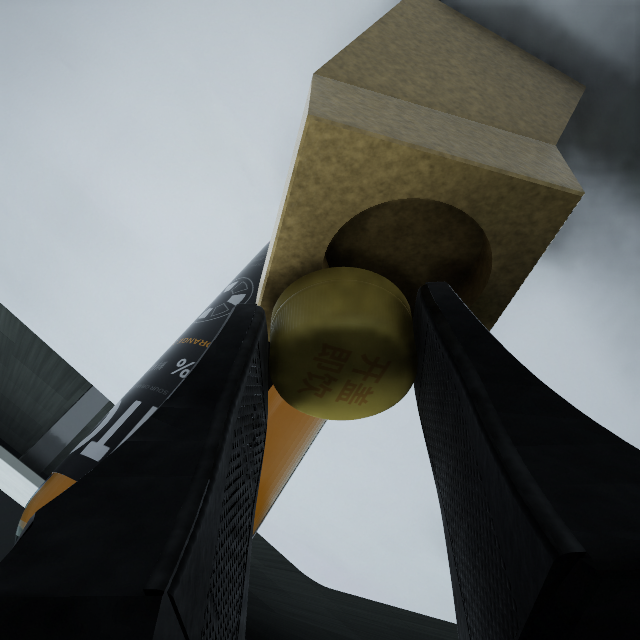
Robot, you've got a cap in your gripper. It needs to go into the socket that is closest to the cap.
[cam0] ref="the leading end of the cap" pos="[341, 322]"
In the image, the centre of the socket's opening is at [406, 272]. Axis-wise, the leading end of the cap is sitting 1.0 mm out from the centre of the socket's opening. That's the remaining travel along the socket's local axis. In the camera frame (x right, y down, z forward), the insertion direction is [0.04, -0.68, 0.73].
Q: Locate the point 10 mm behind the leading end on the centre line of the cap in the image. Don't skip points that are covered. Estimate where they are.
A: [342, 354]
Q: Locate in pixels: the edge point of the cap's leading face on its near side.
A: [335, 266]
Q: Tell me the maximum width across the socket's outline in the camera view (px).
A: 170 px
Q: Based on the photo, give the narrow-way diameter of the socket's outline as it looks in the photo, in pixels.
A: 133 px
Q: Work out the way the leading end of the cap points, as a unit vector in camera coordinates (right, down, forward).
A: [0.00, -0.66, 0.75]
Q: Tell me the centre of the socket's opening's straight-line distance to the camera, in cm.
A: 11.5 cm
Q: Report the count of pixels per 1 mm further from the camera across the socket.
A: 3.8
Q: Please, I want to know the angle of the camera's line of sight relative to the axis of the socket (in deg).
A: 38.3 degrees
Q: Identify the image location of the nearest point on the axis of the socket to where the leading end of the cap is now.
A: [406, 275]
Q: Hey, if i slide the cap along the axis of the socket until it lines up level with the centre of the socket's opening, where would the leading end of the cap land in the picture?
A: [341, 319]
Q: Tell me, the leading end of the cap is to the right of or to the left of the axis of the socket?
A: left
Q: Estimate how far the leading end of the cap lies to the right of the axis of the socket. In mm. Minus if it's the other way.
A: -14
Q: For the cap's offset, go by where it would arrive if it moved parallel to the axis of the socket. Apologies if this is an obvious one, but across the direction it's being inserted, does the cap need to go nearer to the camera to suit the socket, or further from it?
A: nearer
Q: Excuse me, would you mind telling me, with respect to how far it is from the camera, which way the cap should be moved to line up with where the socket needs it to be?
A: Nearer the camera
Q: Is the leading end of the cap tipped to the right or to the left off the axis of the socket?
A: left
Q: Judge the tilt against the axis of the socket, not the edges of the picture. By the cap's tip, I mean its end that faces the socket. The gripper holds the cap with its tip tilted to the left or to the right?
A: The tip is tilted to the left.
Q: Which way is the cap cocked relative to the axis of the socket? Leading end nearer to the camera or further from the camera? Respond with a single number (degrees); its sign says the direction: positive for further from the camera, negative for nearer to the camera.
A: 1.3
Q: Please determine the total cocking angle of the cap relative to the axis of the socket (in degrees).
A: 2.8 degrees
